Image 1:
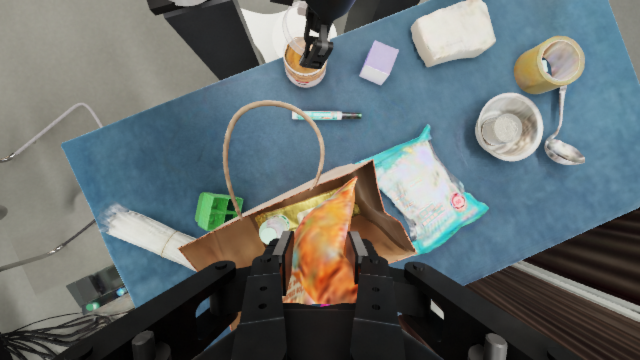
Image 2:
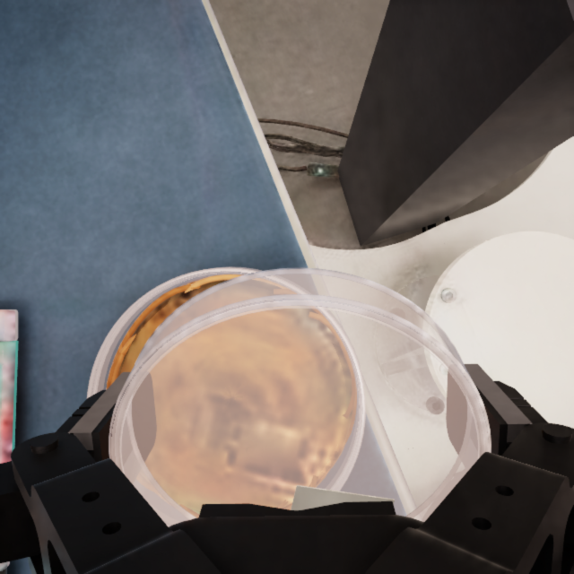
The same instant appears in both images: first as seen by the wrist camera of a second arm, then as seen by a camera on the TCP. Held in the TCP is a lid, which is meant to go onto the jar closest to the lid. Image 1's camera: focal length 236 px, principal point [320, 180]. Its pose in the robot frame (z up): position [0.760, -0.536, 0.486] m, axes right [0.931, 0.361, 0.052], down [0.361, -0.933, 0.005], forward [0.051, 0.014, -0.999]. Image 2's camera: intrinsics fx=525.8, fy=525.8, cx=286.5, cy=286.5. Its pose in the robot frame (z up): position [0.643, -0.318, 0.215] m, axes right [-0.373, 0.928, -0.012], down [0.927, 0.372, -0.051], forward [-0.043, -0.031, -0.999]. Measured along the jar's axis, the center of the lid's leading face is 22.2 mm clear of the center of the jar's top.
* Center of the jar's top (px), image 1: [305, 51]
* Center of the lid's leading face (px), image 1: [305, 32]
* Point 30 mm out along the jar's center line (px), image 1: [305, 42]
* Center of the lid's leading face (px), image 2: [298, 426]
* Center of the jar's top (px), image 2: [225, 407]
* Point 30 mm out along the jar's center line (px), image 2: [208, 431]
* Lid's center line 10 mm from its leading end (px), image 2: [298, 455]
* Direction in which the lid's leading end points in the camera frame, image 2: [0.02, -0.40, 0.92]
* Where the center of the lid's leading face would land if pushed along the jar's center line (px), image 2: [297, 409]
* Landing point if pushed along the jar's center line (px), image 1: [305, 40]
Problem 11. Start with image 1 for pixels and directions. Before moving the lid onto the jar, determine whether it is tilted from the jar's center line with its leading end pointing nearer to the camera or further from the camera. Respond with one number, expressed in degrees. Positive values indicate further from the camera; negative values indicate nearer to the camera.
+1
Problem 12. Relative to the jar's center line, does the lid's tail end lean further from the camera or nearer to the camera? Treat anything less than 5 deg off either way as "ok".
ok
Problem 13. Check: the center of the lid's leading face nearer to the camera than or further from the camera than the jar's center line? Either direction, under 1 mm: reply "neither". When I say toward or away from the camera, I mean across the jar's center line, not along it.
Further
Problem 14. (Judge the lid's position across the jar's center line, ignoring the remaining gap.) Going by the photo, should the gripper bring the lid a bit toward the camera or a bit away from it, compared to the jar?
A bit toward the camera, 21 mm.
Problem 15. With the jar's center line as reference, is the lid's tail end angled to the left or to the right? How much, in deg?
27 deg right
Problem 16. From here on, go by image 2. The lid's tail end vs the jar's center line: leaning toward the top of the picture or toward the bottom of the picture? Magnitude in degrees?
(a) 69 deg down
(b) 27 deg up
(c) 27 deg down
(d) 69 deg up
c
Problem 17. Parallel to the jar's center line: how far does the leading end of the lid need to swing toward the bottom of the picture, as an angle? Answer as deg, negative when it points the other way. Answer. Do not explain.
+27
